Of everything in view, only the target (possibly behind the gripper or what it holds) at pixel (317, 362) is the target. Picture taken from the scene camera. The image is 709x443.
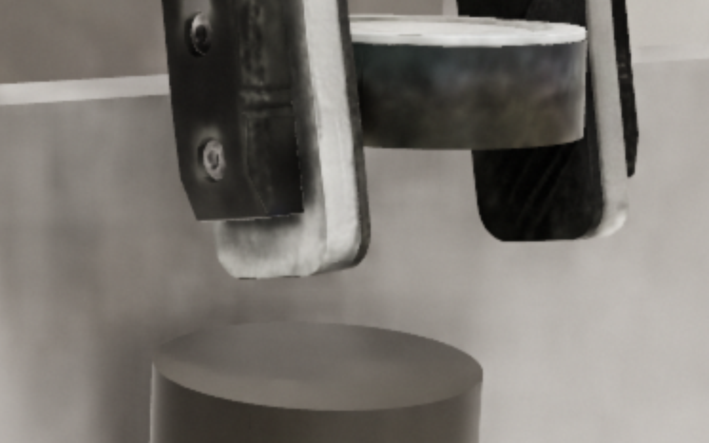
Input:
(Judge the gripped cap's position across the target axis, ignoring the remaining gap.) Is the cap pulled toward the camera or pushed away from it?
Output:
pushed
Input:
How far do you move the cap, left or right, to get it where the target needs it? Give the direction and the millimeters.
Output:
11 mm left
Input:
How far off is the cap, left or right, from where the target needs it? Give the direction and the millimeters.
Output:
11 mm right
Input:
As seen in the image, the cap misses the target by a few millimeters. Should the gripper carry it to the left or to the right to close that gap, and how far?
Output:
To the left, 11 mm
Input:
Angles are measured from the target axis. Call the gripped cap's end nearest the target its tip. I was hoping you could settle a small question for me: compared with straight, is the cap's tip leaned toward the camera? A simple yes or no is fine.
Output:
Yes
